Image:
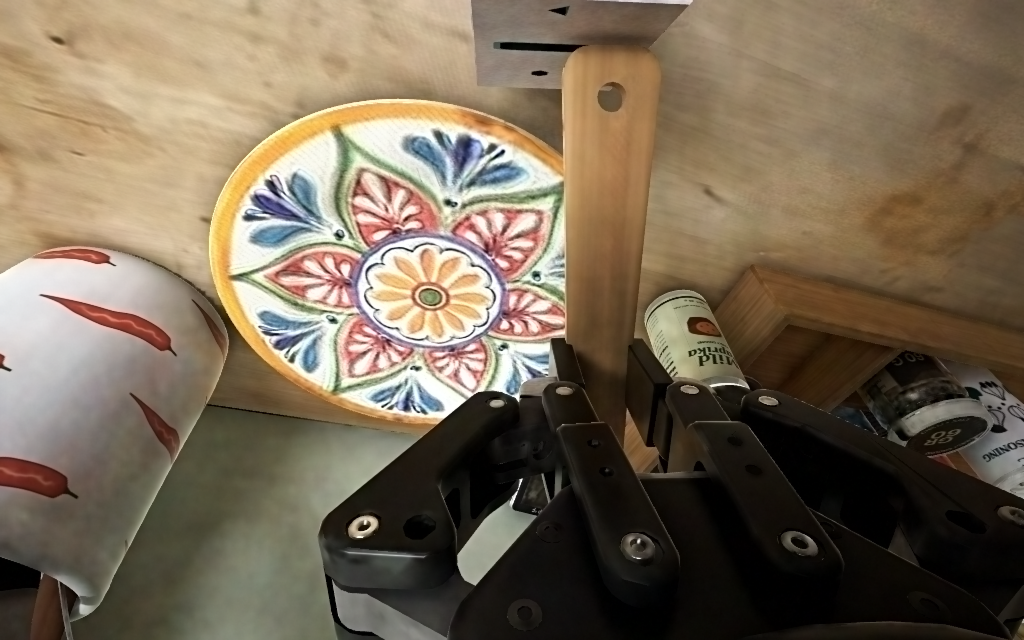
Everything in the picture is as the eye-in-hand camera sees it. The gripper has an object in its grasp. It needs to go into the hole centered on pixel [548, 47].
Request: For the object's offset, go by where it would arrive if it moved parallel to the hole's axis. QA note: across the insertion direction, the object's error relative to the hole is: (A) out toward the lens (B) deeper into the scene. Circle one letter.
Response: A

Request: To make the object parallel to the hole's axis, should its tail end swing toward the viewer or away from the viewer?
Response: Toward

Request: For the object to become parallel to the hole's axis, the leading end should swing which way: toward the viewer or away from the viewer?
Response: Away
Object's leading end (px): [612, 47]
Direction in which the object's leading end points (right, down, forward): [0.01, -0.97, -0.25]
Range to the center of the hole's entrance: 17.5 cm
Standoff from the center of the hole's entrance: 2.1 mm
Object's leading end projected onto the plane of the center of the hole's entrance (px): [613, 40]
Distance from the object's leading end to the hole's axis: 20.4 mm
